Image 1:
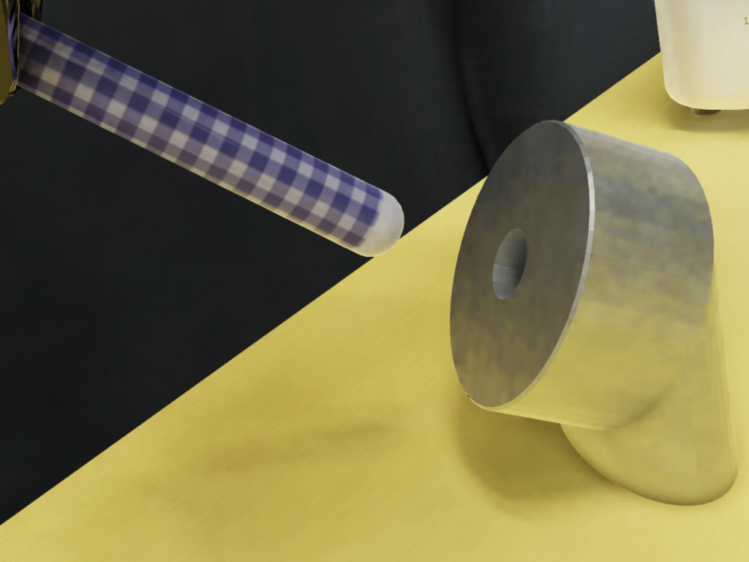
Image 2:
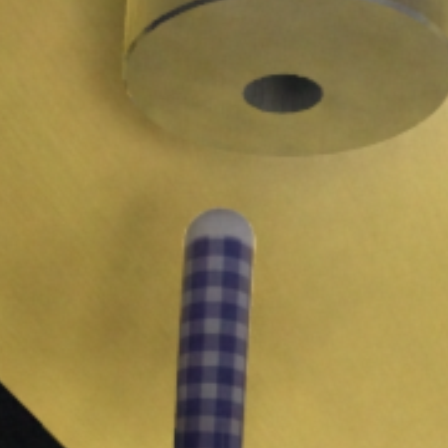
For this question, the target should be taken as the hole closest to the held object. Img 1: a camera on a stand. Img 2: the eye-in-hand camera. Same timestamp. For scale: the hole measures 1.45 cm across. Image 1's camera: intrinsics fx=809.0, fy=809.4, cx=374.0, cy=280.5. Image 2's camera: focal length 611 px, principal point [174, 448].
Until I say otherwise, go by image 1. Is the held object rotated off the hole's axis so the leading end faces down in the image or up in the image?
Down

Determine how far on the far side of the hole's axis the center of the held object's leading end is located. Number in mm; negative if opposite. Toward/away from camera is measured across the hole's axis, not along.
9.7

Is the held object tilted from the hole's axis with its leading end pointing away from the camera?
Yes

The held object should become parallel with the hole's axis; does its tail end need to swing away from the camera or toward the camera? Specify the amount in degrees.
Away, 5°
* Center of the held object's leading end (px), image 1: [397, 236]
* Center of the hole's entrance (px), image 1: [509, 263]
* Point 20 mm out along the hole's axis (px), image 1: [416, 241]
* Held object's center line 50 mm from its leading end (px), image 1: [169, 119]
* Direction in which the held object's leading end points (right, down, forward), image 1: [0.84, 0.41, 0.35]
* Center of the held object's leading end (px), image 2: [220, 213]
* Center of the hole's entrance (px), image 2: [282, 95]
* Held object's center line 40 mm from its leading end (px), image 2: [208, 419]
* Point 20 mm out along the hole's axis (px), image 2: [272, 207]
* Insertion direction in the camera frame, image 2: [0.08, -0.99, -0.09]
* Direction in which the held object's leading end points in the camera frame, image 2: [0.06, -0.99, 0.15]
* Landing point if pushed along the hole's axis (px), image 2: [230, 97]
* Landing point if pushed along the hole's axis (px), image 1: [490, 258]

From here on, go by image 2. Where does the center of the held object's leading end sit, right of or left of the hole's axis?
Left

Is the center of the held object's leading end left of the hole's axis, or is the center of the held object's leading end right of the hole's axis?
Left

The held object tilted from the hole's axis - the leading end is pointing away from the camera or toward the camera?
Away

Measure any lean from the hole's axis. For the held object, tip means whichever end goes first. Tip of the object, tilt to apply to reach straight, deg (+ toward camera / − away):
14°
